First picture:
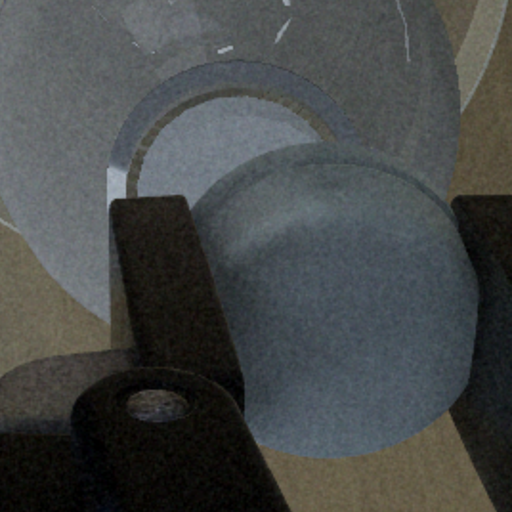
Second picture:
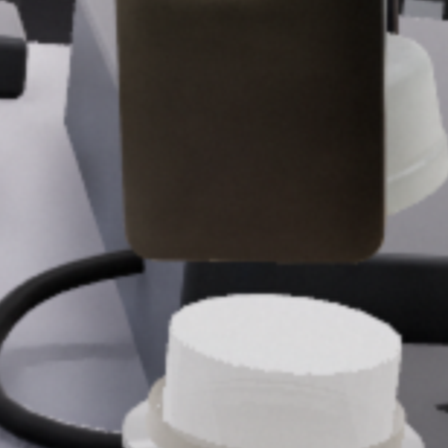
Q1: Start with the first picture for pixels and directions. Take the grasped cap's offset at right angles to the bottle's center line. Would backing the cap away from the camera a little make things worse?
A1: Yes
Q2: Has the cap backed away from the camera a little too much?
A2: Yes
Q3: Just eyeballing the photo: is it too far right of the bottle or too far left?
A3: It's too far right.
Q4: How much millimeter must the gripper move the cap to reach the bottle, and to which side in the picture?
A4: 5 mm to the left
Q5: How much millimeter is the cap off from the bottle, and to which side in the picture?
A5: 5 mm to the right
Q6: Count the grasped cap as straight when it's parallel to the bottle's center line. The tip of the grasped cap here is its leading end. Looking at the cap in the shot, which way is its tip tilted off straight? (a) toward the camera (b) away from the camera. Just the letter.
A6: a
